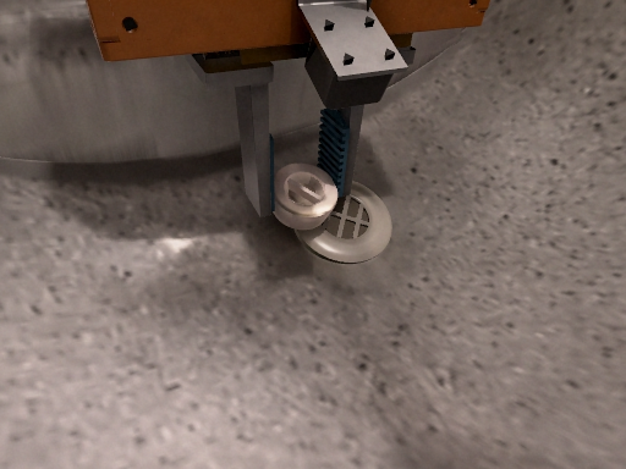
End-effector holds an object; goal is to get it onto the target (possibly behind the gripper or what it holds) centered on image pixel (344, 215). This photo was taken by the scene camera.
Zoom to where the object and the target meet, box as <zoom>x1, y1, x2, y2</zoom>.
<zoom>120, 50, 480, 410</zoom>
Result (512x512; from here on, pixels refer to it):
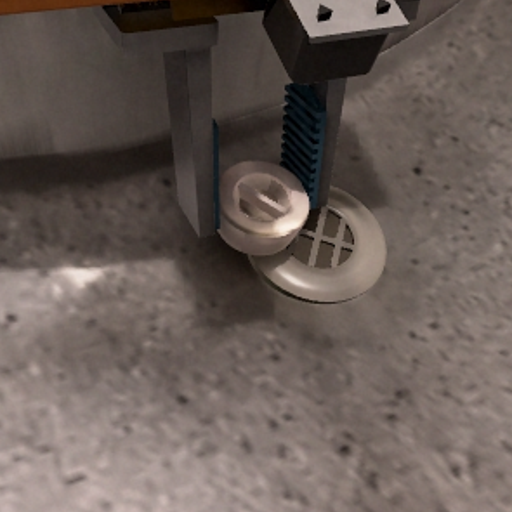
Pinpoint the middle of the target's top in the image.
(318, 234)
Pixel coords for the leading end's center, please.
(255, 221)
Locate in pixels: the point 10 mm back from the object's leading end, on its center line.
(259, 206)
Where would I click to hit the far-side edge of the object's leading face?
(268, 192)
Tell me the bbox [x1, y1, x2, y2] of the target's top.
[251, 181, 383, 294]
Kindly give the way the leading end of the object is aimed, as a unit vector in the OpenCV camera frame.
[-0.20, 0.51, 0.84]
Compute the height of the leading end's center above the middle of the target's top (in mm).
1.4
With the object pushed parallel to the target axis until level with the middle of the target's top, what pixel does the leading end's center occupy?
(254, 223)
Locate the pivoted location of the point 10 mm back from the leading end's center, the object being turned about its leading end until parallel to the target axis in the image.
(260, 206)
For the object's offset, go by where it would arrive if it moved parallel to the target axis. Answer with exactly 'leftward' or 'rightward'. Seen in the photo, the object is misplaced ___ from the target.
leftward
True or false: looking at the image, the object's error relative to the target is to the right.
False
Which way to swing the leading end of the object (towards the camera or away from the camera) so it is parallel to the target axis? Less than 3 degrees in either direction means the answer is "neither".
neither
